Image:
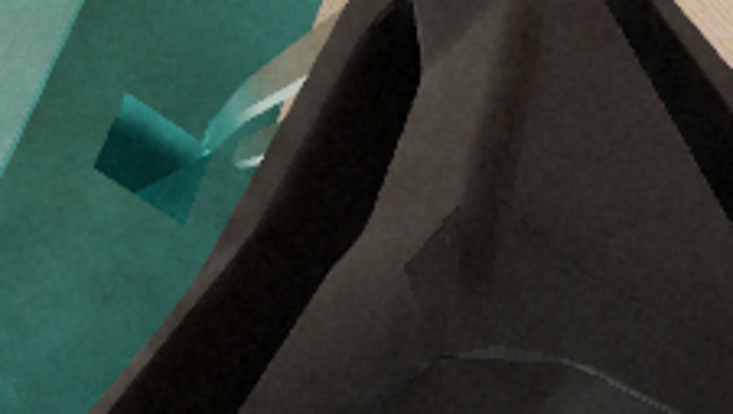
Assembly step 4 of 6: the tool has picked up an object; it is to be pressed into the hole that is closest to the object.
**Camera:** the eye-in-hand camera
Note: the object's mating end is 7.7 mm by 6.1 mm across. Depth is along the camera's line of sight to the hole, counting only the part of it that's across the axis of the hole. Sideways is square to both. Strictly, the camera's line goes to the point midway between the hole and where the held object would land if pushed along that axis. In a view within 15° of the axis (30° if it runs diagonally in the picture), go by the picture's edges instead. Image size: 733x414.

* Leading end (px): x=225, y=145
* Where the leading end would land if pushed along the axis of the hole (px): x=163, y=178
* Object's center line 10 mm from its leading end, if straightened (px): x=291, y=110
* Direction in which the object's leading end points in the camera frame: [-0.63, 0.35, 0.69]
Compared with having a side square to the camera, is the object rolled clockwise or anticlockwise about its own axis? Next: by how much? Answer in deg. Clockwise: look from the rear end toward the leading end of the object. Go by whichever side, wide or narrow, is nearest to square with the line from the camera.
Anticlockwise, 36 deg
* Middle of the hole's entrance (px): x=154, y=158
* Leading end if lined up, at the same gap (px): x=216, y=124
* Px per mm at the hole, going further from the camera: 9.0
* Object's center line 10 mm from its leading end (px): x=286, y=108
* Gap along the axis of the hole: 10 mm
